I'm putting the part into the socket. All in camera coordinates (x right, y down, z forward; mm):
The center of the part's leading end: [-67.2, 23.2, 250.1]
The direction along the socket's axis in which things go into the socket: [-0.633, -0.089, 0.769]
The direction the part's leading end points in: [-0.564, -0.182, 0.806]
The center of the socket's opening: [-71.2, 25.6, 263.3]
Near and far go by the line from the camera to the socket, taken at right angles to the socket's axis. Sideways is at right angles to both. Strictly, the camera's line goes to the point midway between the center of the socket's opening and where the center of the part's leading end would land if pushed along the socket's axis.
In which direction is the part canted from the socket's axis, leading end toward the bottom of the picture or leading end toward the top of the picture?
Up
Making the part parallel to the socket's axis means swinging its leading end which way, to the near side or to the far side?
Near side
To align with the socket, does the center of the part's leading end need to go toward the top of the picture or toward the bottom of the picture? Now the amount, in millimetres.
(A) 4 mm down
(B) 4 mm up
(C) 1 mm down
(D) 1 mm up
C
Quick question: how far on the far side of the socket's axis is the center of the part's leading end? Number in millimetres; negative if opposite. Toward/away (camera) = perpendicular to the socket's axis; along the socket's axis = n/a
-6
